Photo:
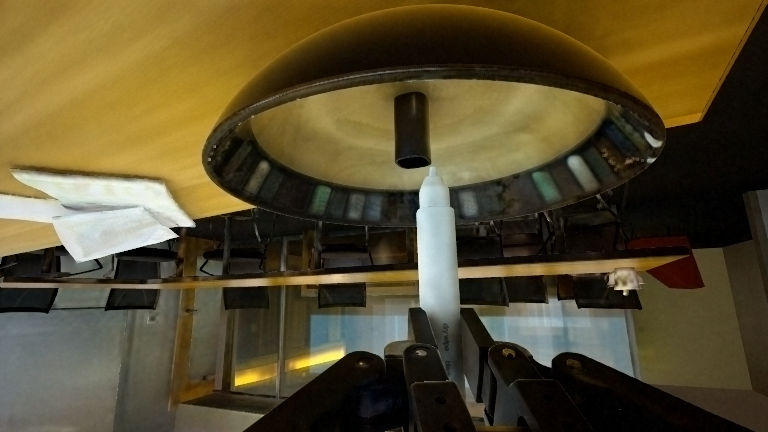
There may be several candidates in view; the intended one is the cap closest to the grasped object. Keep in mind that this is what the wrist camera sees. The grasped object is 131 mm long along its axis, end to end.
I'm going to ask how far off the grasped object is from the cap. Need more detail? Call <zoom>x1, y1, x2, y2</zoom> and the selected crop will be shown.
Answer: <zoom>370, 120, 500, 250</zoom>
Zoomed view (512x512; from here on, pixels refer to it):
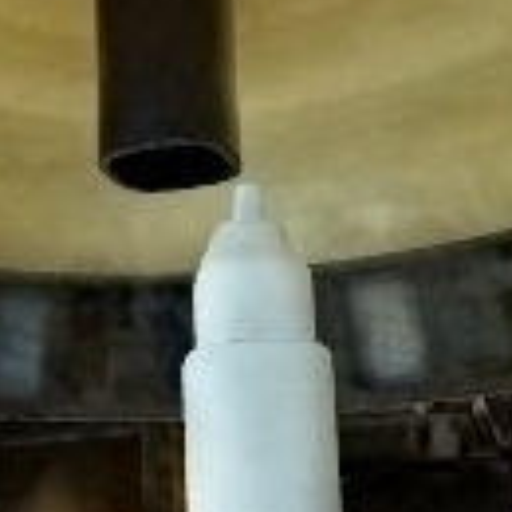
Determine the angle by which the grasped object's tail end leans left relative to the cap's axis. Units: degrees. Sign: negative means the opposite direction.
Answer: 0
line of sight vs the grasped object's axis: 63°
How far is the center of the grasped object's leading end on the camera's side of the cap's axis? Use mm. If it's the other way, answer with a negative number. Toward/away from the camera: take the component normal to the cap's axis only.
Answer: -1
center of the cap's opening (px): (170, 167)
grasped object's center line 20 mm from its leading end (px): (254, 327)
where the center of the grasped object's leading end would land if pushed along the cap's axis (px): (246, 166)
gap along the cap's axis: 2 mm
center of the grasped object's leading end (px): (247, 184)
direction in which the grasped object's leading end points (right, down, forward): [0.00, -0.94, 0.34]
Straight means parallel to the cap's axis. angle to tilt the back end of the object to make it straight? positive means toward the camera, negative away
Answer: -7°
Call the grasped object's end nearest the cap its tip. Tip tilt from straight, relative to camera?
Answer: 7° away from the camera.
